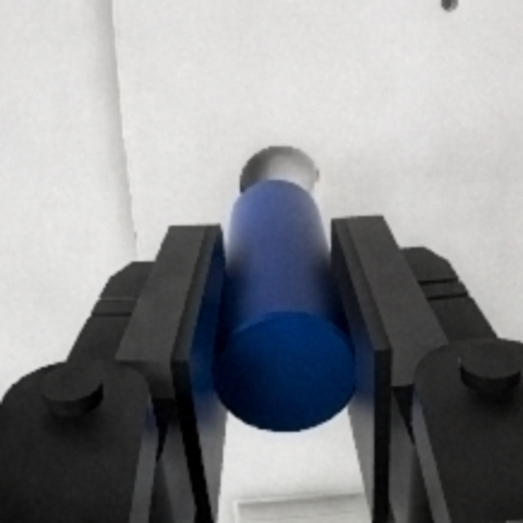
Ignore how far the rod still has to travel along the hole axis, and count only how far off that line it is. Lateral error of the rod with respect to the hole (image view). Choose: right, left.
Left
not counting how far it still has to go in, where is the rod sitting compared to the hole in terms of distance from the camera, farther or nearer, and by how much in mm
nearer, 2 mm
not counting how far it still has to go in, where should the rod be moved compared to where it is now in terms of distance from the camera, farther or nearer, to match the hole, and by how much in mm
farther, 2 mm
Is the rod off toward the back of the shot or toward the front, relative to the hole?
Toward the front
